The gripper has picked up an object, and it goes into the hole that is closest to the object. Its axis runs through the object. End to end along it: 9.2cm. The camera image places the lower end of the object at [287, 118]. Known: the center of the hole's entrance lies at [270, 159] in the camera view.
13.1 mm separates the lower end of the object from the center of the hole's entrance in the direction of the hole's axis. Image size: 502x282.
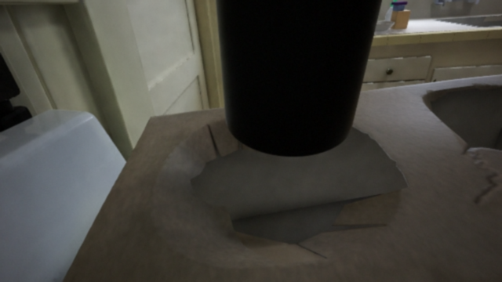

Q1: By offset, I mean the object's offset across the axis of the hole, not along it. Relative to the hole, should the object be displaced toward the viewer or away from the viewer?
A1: Toward the viewer

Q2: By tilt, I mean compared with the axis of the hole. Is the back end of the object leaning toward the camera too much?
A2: Yes

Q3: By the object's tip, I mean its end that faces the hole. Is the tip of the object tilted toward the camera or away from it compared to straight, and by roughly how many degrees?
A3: Away from the camera, 8.6°

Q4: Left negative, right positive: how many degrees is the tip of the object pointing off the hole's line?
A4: -3.6°

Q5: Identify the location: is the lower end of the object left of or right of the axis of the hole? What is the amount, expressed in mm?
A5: 5.8 mm right

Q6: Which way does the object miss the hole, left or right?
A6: right
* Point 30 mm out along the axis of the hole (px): [266, 72]
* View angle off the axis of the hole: 56.8°
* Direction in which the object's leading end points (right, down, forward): [0.03, 0.79, 0.61]
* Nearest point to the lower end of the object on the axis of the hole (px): [269, 125]
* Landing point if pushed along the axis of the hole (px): [287, 152]
